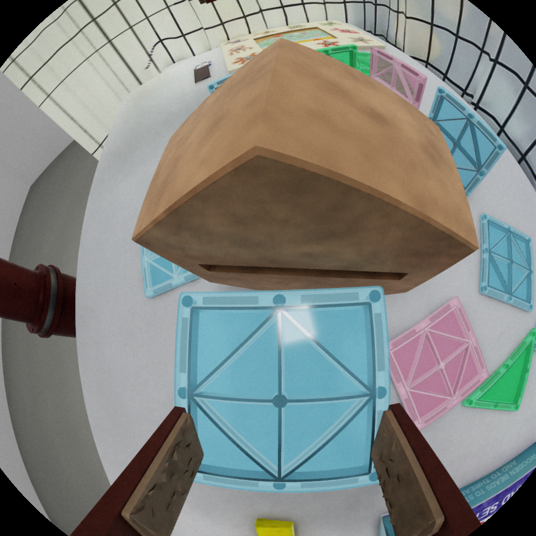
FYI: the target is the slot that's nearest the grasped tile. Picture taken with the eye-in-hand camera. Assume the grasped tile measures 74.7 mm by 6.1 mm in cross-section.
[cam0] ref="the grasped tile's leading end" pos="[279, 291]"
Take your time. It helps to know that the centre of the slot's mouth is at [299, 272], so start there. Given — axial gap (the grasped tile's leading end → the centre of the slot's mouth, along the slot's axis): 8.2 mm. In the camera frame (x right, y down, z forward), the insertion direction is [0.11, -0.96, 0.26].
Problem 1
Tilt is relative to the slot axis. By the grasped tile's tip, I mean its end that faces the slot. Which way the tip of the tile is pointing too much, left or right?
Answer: It points too much to the left.
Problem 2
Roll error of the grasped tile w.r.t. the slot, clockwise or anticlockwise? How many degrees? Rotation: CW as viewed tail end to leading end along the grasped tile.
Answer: clockwise, 6°
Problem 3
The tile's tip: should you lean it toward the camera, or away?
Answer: toward
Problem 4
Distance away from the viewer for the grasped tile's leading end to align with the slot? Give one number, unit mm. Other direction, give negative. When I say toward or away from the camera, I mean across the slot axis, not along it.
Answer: 2.1
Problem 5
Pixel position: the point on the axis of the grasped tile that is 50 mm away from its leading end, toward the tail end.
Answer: [280, 433]
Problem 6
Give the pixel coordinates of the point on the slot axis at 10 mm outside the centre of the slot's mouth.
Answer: [297, 299]
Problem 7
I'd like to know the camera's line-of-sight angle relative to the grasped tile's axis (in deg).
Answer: 76°
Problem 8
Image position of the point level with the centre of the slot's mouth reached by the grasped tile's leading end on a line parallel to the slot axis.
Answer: [281, 269]
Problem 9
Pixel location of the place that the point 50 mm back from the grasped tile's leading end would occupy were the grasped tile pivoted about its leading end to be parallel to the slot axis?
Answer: [264, 428]
